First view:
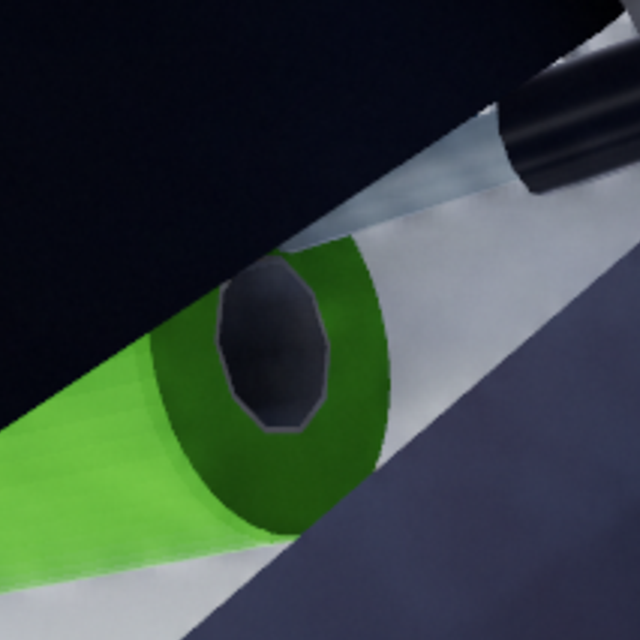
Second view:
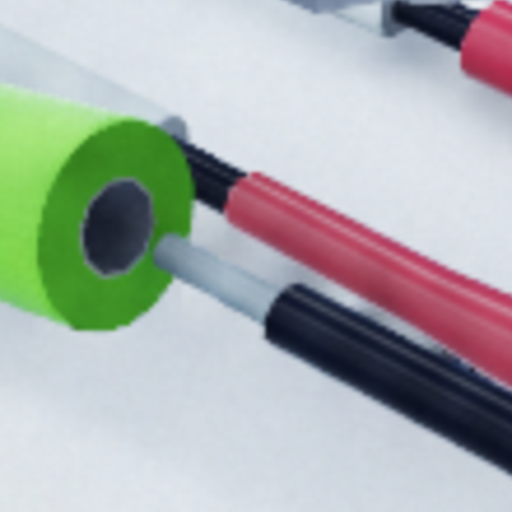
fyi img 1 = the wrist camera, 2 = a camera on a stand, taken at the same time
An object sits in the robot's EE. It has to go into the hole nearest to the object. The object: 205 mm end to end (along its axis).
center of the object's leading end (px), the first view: [280, 221]
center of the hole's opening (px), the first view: [273, 343]
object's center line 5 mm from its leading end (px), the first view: [401, 181]
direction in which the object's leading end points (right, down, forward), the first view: [-0.86, 0.33, 0.39]
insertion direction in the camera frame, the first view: [-0.80, 0.26, 0.55]
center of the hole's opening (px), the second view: [118, 227]
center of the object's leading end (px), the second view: [165, 250]
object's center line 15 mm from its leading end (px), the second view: [350, 348]
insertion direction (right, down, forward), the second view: [-0.65, -0.30, 0.70]
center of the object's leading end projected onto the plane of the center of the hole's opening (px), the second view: [159, 248]
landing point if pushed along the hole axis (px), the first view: [269, 224]
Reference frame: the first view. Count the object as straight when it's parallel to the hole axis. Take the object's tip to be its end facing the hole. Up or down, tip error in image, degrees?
Down 4.4°
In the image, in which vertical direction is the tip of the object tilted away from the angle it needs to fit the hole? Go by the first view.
Down
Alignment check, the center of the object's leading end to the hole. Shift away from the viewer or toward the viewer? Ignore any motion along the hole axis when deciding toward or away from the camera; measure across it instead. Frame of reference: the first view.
toward
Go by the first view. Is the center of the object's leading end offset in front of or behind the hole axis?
behind
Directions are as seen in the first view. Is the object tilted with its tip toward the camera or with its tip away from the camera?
It's tilted 9.4° with its tip toward the camera.
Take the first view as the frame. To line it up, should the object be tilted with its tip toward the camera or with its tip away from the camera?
Tilt it 9.4° with its tip away from the camera.
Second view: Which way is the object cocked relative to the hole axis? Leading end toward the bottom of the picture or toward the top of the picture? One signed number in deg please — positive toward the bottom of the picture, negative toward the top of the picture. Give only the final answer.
-8.4
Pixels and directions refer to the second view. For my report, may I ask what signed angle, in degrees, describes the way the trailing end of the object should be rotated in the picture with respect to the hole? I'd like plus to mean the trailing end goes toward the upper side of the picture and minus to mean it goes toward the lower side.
+8.4°
